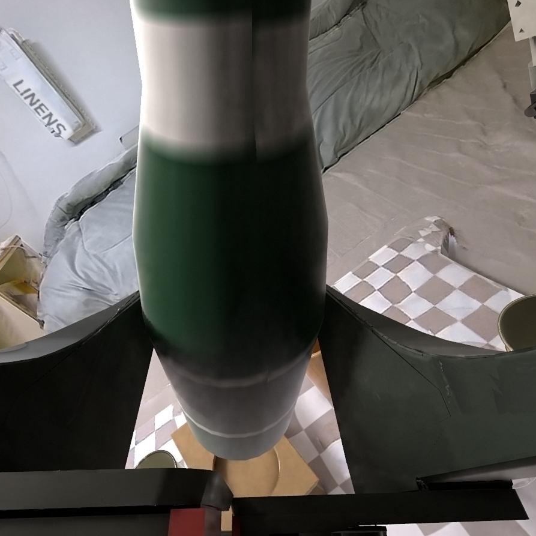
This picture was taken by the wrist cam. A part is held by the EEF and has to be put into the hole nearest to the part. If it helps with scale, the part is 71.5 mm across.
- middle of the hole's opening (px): x=246, y=464
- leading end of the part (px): x=239, y=396
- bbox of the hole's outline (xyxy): [212, 427, 279, 507]
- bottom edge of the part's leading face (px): x=237, y=460
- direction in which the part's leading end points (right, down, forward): [-0.02, 0.70, 0.71]

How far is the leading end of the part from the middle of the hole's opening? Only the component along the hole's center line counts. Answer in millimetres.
Unclear from nearly end-on: about 163 to 205 mm. A look from the side would settle it.
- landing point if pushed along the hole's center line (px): x=247, y=469

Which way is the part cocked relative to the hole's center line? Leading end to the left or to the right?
left

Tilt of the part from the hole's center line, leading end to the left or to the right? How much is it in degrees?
2° left

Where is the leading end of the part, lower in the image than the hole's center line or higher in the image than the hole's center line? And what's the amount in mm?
4.3 mm lower

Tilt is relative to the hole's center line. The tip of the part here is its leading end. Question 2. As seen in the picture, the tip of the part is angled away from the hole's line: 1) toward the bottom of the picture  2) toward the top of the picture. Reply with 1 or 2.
2

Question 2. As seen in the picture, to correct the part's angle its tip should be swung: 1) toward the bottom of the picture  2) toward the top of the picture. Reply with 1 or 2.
1
